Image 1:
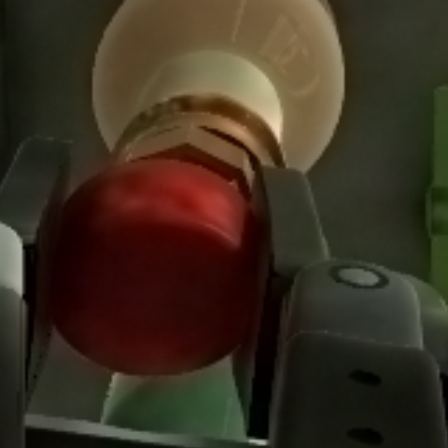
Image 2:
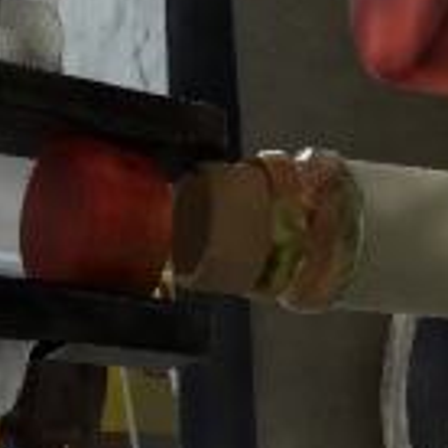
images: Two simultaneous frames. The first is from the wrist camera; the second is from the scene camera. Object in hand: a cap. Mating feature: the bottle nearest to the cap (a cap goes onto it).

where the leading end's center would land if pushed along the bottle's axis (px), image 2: (188, 240)
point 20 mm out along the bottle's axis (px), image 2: (66, 210)
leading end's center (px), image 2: (129, 234)
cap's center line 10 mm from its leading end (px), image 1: (147, 287)
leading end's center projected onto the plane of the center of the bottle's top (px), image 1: (161, 216)
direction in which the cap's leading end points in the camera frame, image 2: [0.81, 0.23, 0.54]
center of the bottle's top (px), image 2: (189, 223)

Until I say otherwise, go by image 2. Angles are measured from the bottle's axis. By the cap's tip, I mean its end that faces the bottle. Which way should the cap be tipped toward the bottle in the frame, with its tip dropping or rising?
rising

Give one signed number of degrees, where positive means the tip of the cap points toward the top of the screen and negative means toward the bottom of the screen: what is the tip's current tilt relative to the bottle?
-5

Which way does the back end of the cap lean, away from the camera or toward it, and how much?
Toward the camera, 13 degrees.

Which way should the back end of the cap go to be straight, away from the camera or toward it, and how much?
Away from the camera, 13 degrees.
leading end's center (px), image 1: (155, 241)
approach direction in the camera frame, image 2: [0.92, 0.14, 0.36]
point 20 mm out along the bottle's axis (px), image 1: (168, 276)
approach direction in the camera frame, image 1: [0.14, -0.29, 0.95]
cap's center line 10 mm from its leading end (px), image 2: (73, 222)
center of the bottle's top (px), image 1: (181, 220)

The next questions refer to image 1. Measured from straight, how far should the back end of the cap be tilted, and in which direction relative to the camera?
13°, toward the camera

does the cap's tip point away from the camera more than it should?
no
